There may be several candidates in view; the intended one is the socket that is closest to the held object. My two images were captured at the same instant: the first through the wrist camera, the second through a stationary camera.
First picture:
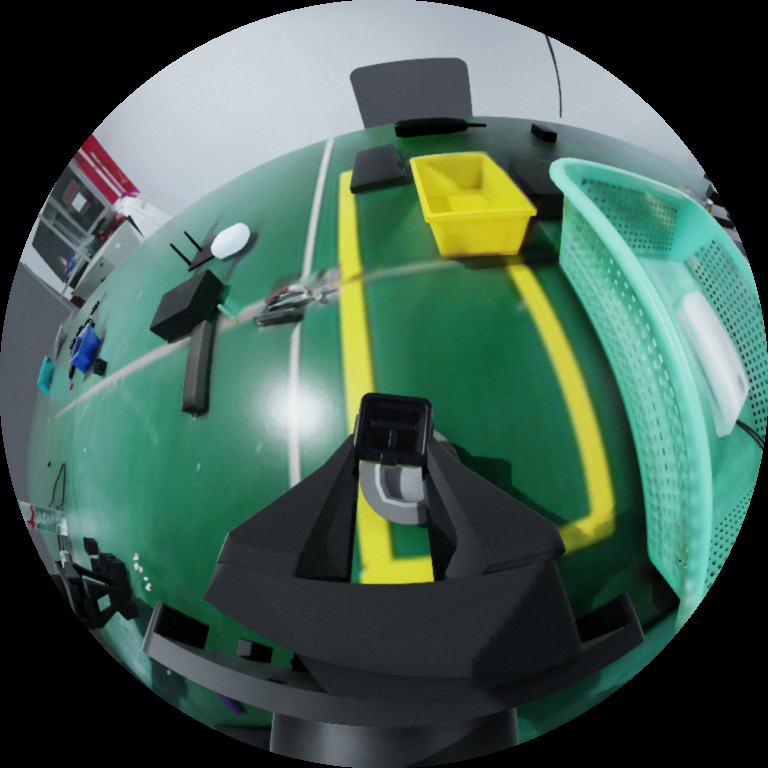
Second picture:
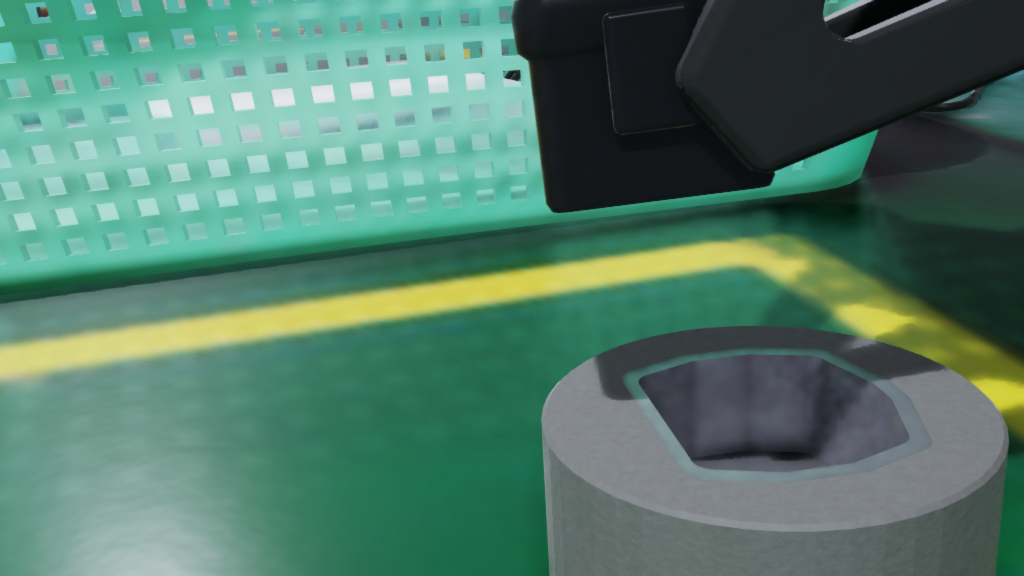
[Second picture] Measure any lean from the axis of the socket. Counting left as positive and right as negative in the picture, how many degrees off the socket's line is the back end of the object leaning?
5.3°
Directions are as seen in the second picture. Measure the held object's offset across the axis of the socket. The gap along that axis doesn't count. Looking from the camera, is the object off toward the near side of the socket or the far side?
Near side
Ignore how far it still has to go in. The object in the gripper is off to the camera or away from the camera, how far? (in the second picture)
To the camera, 7.8 mm.
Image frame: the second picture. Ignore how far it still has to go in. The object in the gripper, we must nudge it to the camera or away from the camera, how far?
Away from the camera, 7.8 mm.
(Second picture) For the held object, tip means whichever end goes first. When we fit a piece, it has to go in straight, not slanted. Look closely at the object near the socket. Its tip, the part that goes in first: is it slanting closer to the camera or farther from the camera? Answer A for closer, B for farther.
A
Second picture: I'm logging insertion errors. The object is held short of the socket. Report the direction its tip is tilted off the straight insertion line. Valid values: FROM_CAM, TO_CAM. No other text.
TO_CAM
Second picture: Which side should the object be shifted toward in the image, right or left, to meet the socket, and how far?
Right, 14.8 mm
